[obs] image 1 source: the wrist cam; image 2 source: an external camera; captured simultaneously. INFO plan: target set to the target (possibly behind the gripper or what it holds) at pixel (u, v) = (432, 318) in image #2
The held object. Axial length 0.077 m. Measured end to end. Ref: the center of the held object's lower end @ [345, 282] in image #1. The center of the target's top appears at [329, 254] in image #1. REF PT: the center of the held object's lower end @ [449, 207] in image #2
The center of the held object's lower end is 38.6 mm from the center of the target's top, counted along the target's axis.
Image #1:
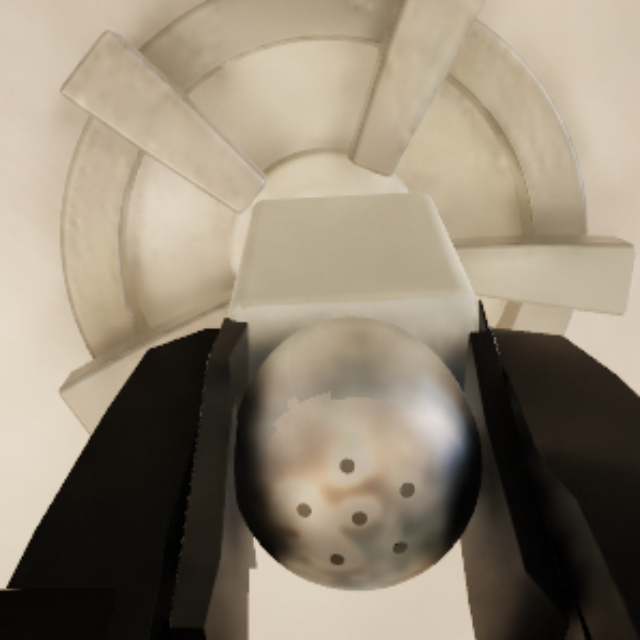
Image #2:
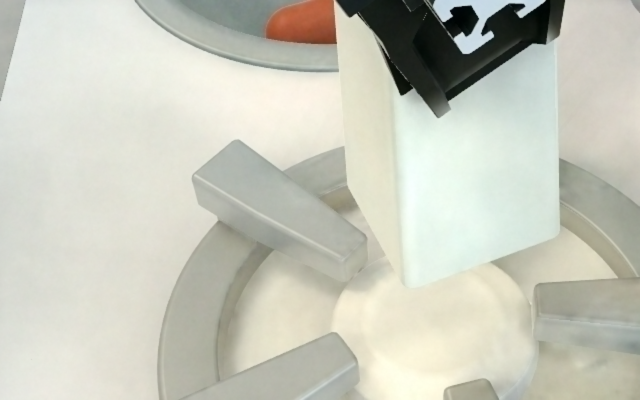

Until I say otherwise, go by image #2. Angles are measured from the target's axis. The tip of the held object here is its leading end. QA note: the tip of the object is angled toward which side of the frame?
Right

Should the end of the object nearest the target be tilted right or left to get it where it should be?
left

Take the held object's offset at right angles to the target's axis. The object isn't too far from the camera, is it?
Yes, it is.

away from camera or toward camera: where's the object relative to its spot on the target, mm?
away from camera, 0.8 mm

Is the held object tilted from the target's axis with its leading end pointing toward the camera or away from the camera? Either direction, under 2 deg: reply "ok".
Toward

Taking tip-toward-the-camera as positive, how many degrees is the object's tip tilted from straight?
3 degrees

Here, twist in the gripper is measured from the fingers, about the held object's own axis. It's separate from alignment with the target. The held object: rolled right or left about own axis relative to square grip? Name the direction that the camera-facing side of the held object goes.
Right
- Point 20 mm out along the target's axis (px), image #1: [335, 274]
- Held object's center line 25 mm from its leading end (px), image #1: [349, 327]
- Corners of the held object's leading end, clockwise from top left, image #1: [251, 199], [432, 190], [435, 361], [263, 368]
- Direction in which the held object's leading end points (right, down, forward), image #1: [0.02, -0.22, 0.97]
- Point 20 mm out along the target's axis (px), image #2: [433, 265]
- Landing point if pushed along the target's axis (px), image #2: [446, 315]
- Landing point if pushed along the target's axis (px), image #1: [330, 240]
